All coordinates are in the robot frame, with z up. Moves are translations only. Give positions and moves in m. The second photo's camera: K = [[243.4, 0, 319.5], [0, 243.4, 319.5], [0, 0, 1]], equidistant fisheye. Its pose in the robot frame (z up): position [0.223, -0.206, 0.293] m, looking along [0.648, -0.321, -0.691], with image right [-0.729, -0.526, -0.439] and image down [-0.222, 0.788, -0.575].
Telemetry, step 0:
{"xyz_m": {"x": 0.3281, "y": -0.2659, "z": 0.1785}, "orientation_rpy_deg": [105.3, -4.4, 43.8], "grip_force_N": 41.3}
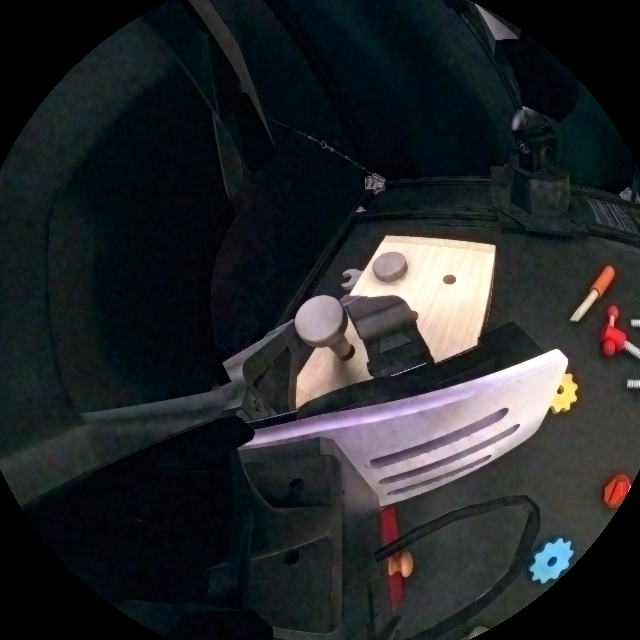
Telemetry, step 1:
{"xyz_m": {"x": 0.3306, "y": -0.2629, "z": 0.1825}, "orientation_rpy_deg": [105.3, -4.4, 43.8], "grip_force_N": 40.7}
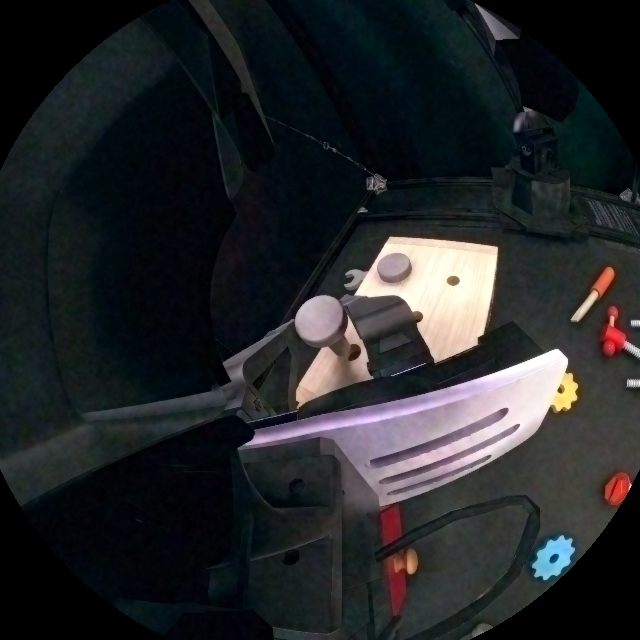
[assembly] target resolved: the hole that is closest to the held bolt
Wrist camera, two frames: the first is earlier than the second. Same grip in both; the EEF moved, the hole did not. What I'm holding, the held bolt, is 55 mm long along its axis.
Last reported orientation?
[105.3, -4.4, 43.8]
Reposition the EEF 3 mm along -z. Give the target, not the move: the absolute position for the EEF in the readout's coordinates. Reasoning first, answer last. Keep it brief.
Now at {"x": 0.3306, "y": -0.2629, "z": 0.1825}
Move by {"x": 0.0000, "y": 0.0000, "z": -0.0030}
x: 0.3306 + 0.0000 = 0.3306
y: -0.2629 + 0.0000 = -0.2629
z: 0.1825 - 0.0030 = 0.1795
=> {"x": 0.3306, "y": -0.2629, "z": 0.1795}
